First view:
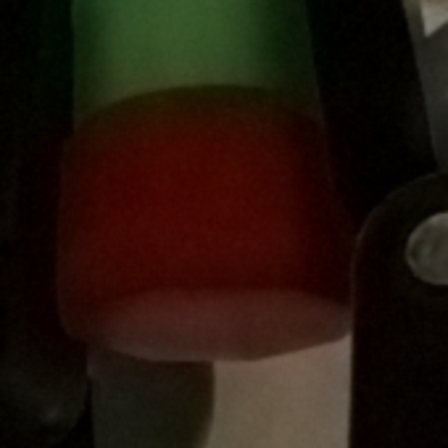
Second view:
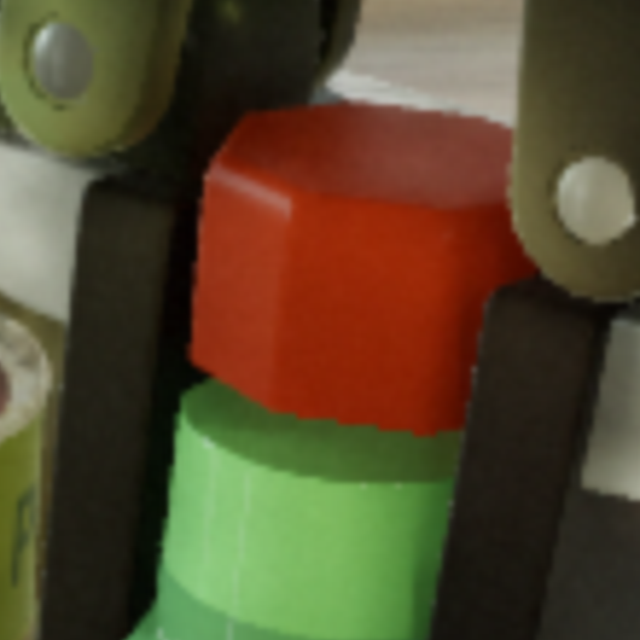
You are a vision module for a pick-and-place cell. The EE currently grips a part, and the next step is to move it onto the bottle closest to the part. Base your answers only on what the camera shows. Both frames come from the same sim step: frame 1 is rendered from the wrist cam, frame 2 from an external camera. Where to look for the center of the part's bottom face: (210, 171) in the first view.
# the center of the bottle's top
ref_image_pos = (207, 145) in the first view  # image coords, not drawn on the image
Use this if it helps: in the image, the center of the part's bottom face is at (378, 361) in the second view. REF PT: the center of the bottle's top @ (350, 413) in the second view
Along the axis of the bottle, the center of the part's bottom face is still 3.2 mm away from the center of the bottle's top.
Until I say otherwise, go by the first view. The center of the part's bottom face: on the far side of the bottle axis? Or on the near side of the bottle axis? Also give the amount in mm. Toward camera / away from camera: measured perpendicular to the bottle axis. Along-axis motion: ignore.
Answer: near side, 1.8 mm

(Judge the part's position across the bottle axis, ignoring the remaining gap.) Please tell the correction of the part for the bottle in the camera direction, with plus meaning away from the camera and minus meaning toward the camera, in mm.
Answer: +1.8 mm
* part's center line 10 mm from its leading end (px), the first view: (214, 286)
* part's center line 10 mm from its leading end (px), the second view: (395, 207)
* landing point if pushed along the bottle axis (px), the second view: (373, 409)
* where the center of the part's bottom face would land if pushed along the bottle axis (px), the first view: (209, 136)

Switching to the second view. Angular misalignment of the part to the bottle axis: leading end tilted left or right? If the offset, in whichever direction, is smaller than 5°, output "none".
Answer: none

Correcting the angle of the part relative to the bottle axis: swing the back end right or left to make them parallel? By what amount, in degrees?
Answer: 0°
